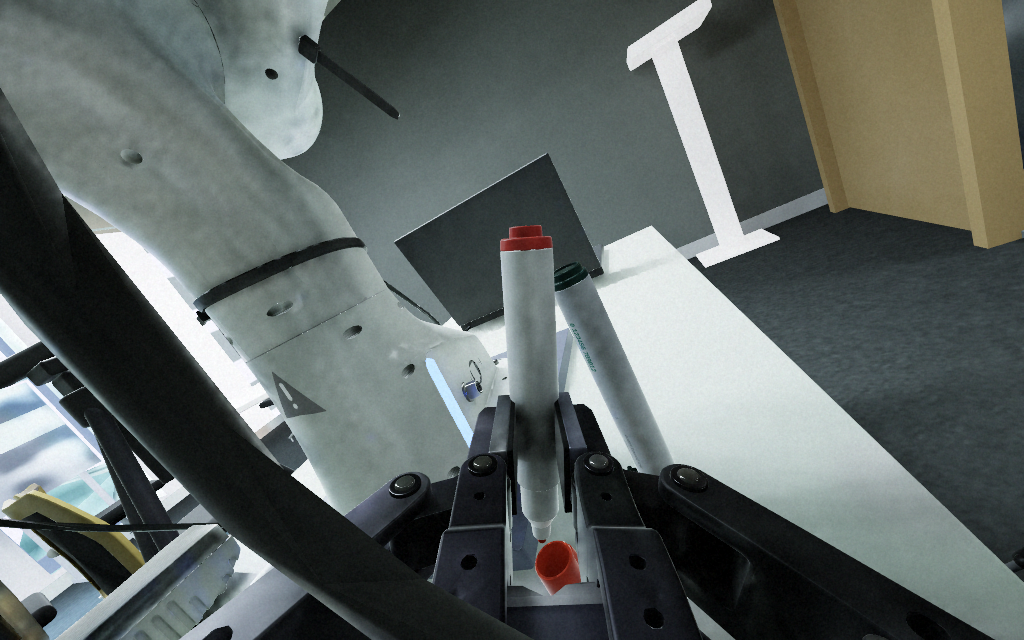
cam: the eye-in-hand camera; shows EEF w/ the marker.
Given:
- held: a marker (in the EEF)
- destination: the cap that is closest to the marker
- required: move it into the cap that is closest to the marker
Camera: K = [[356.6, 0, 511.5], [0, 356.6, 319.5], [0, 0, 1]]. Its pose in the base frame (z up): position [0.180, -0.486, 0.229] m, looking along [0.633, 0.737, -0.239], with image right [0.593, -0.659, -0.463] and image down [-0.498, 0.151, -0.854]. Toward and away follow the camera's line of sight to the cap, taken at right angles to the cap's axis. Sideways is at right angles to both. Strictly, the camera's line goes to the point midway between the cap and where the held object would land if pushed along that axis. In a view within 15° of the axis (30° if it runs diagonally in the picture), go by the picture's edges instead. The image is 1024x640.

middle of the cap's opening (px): [553, 559]
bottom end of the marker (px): [542, 541]
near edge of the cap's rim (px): [561, 572]
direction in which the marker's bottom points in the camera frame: [0.06, 0.97, 0.22]
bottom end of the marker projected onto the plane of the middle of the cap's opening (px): [553, 559]

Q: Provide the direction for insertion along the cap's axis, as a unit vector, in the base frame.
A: [0.00, 0.00, -1.00]

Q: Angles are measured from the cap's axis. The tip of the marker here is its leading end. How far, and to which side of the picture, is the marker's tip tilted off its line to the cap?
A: 23° to the left

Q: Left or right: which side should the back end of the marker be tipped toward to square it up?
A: Left

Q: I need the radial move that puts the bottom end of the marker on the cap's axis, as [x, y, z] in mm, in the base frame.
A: [0.0, -0.1, 0.0]
